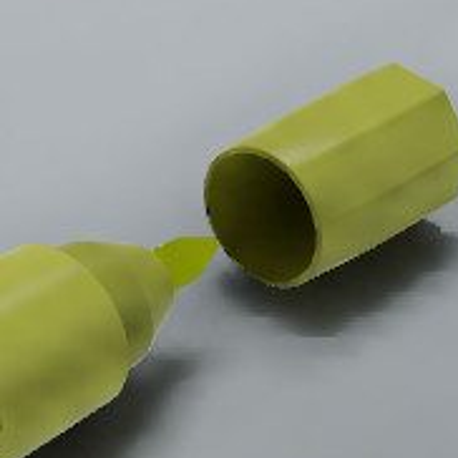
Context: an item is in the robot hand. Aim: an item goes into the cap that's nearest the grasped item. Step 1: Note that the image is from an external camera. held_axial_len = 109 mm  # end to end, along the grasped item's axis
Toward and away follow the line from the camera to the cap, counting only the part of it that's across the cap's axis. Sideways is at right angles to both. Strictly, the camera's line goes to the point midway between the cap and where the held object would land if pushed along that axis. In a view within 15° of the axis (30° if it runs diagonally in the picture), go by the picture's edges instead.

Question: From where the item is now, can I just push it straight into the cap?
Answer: Yes. It's lined up and straight, so push it straight in.
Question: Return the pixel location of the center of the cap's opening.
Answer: (260, 218)
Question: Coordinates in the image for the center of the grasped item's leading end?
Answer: (205, 246)
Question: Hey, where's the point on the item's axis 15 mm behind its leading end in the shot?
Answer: (73, 319)
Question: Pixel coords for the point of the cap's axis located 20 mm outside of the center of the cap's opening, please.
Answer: (93, 310)
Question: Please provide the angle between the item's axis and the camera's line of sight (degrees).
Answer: 53°
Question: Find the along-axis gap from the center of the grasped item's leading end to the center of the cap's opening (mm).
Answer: 6.8 mm
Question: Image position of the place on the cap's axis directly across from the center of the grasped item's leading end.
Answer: (209, 246)
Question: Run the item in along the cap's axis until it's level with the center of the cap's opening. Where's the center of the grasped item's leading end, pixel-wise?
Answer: (256, 218)
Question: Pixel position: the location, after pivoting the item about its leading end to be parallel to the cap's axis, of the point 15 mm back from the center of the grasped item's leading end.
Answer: (71, 320)
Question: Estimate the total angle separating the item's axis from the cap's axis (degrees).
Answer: 1°
